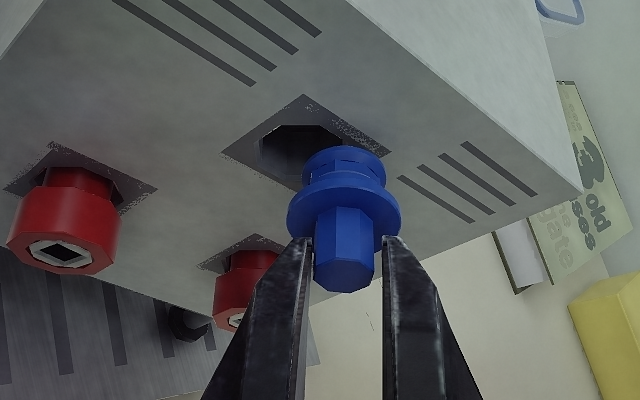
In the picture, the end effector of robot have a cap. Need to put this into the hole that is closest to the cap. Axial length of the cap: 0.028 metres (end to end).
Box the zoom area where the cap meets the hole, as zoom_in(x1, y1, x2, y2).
zoom_in(170, 20, 480, 330)
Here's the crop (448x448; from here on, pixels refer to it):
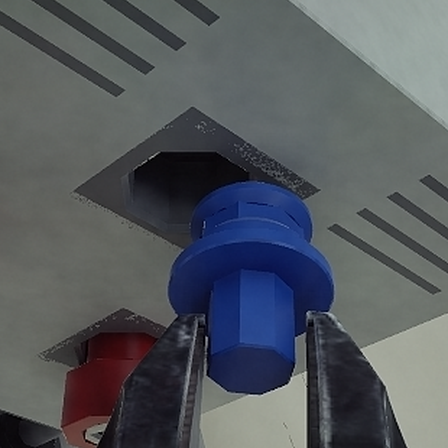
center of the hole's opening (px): x=189, y=192
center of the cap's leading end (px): x=251, y=216
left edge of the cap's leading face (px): x=194, y=215
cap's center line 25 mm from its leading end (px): x=250, y=352
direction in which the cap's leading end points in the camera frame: [0.03, -0.74, 0.67]
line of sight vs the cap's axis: 45.5°
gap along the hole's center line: 6 mm
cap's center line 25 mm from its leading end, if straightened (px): x=254, y=368
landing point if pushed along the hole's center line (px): x=250, y=184
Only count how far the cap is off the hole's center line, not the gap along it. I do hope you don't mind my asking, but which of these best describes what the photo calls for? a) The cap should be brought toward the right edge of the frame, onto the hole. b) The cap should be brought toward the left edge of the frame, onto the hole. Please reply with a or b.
b
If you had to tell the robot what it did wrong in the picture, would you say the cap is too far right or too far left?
I'd say it's too far right.
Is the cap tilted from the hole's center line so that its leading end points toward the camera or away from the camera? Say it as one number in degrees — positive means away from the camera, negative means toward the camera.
9.1
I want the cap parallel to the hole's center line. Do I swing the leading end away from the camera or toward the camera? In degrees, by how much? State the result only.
toward, 9.1°
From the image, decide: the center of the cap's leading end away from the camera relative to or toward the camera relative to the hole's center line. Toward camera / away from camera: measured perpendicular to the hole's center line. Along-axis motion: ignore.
toward
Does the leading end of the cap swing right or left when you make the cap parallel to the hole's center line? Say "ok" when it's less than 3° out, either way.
ok
